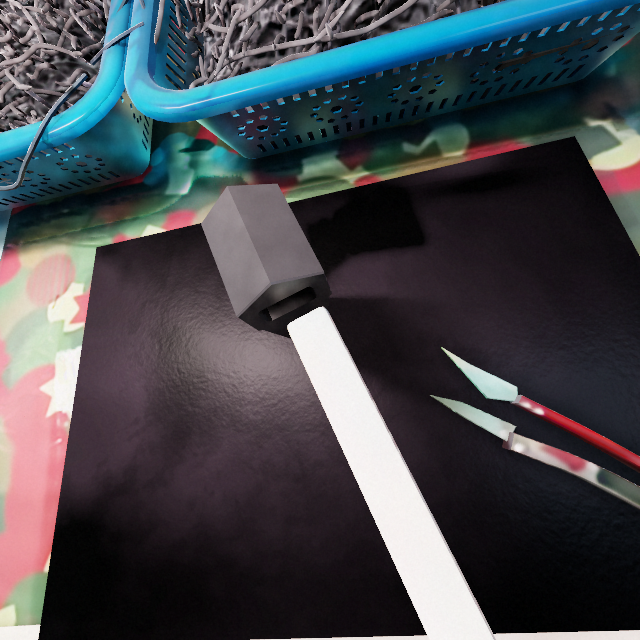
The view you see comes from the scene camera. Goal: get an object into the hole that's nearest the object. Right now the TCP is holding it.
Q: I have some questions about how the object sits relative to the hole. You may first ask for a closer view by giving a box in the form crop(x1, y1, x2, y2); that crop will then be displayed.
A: crop(180, 230, 420, 470)
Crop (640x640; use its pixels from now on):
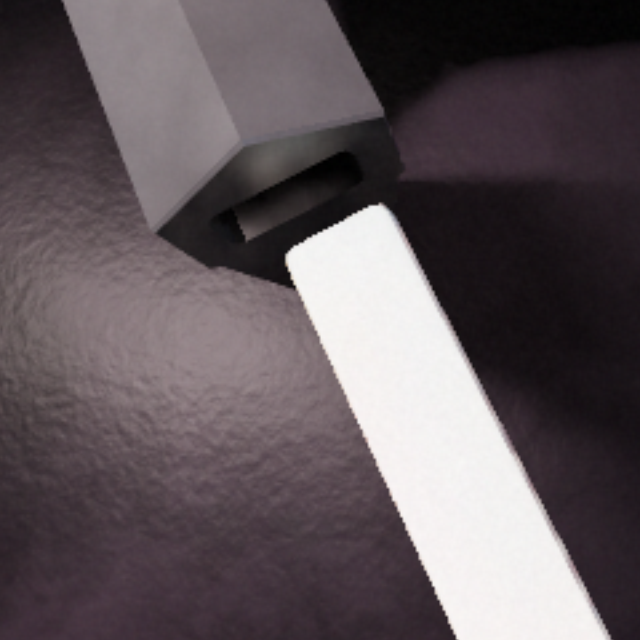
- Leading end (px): (335, 229)
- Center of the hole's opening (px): (289, 199)
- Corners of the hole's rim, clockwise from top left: (202, 221), (350, 146), (367, 179), (235, 247)
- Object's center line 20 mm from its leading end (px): (423, 409)
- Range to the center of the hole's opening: 8.3 cm
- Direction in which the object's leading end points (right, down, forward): [-0.43, -0.86, 0.28]
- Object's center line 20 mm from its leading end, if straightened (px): (421, 409)
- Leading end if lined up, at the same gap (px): (310, 245)
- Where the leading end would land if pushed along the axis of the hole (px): (314, 183)
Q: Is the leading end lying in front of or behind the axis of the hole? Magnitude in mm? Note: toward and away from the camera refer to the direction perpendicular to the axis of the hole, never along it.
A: 1 mm in front
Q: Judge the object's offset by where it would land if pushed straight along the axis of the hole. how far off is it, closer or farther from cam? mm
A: closer, 1 mm
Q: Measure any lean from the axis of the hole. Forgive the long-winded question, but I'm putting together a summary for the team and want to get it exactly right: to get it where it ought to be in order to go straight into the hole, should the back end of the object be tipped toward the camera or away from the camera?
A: Toward
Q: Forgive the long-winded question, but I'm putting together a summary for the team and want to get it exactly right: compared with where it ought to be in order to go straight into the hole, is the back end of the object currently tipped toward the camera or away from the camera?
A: Away
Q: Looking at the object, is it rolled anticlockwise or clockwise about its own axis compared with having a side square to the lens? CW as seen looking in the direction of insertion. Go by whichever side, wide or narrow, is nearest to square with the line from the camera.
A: Anticlockwise
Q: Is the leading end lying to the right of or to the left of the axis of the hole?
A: Right
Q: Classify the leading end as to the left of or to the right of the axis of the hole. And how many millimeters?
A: 3 mm right
